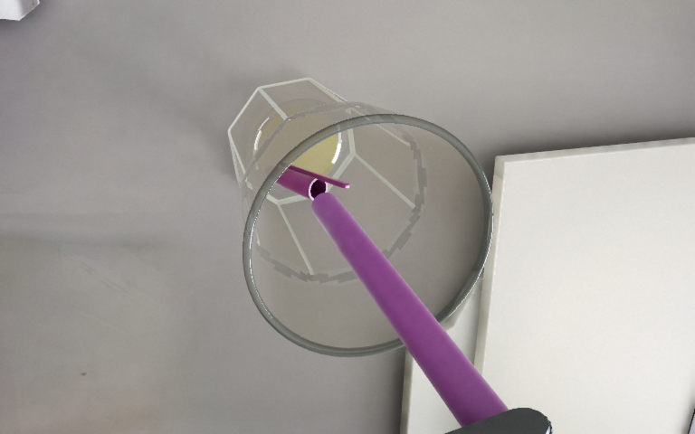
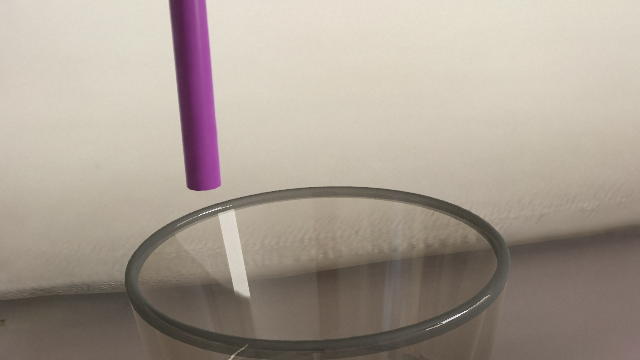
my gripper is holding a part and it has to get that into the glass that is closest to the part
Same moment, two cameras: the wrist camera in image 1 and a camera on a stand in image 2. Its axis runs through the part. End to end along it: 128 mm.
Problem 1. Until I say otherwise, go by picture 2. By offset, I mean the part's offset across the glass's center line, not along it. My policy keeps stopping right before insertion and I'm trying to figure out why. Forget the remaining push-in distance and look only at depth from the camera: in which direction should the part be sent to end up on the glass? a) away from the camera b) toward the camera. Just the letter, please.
b

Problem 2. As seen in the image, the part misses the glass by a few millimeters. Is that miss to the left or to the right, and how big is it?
To the left, 25.3 mm

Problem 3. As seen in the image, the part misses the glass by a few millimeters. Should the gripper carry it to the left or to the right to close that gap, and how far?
To the right, 25.3 mm
